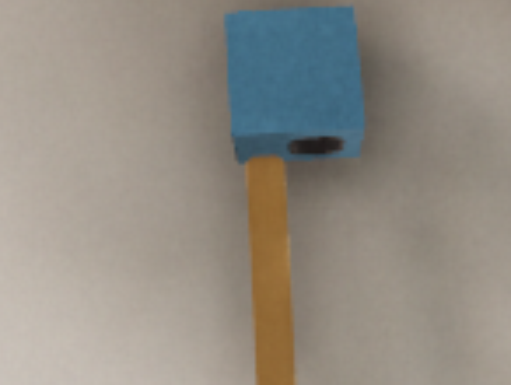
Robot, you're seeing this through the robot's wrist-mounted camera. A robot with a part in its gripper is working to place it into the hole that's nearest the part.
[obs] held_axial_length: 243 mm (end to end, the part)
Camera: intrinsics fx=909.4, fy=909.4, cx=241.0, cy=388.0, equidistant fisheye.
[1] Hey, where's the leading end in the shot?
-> [265, 159]

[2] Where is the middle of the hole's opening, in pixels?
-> [316, 146]

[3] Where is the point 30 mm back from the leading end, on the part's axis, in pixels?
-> [273, 325]

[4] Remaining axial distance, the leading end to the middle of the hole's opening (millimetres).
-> 3.2 mm

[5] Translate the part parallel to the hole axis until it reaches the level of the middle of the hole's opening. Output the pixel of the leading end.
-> [264, 143]

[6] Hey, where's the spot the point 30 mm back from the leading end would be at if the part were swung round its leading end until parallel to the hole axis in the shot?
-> [274, 324]

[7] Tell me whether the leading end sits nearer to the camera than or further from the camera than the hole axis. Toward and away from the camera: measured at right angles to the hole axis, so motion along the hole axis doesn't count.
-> nearer

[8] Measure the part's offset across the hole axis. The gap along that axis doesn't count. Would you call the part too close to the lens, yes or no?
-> Yes
